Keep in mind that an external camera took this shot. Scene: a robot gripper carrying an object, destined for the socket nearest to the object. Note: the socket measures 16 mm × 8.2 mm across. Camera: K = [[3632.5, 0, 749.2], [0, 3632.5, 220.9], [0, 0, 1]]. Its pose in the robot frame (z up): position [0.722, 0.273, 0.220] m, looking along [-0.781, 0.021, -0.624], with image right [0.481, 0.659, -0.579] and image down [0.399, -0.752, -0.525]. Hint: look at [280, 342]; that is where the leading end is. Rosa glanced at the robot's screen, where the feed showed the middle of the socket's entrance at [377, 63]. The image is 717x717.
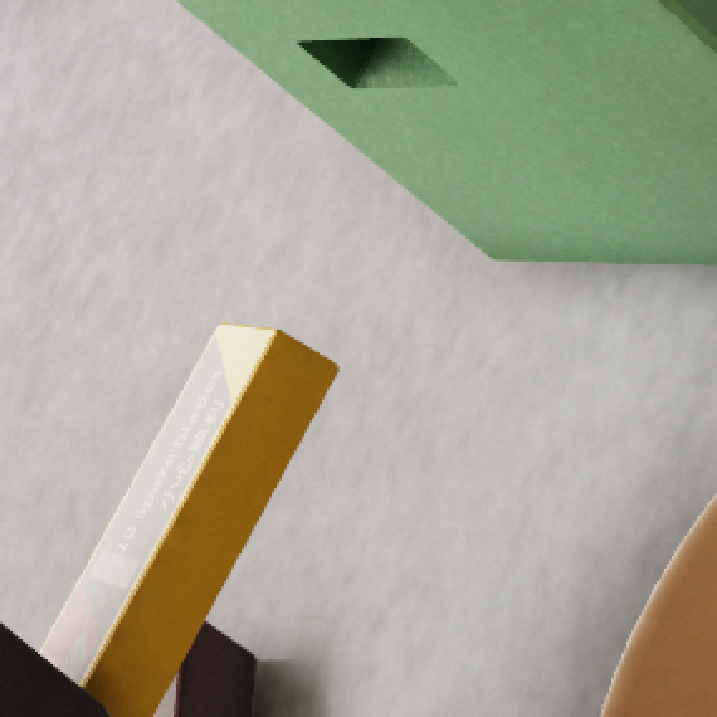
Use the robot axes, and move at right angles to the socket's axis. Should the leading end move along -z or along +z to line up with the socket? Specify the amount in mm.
4.6 mm +z
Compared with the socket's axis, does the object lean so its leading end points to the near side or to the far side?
near side
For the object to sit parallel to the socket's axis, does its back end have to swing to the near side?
yes
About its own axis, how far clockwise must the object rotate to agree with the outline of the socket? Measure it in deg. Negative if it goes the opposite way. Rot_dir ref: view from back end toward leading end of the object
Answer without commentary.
14
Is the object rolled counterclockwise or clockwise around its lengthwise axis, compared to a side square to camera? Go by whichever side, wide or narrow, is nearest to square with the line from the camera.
clockwise
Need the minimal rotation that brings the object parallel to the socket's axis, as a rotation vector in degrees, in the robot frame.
[-3, -1, 9]
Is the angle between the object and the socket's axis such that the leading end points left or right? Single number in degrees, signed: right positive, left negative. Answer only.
3
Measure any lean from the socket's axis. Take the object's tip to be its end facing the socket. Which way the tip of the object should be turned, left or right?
It should be turned to the left.
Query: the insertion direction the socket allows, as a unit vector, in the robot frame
[-0.45, 0.89, 0.00]
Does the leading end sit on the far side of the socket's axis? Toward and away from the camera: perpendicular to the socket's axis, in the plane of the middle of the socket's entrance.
yes
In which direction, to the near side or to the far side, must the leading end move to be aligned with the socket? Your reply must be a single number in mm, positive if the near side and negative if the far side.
3.4
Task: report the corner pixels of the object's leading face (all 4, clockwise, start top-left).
[218, 319], [279, 326], [344, 365], [282, 357]
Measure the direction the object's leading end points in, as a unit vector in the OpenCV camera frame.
[0.44, -0.87, 0.23]
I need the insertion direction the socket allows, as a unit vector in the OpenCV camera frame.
[0.37, -0.85, 0.37]
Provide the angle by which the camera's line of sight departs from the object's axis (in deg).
82
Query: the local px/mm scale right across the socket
10.8
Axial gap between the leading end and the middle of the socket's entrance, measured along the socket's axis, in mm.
27.4 mm
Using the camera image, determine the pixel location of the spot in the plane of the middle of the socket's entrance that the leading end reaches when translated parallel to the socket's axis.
[402, 90]
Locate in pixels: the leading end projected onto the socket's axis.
[252, 317]
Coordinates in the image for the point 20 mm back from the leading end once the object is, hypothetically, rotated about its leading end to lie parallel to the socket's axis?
[186, 536]
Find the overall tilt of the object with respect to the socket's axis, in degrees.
9
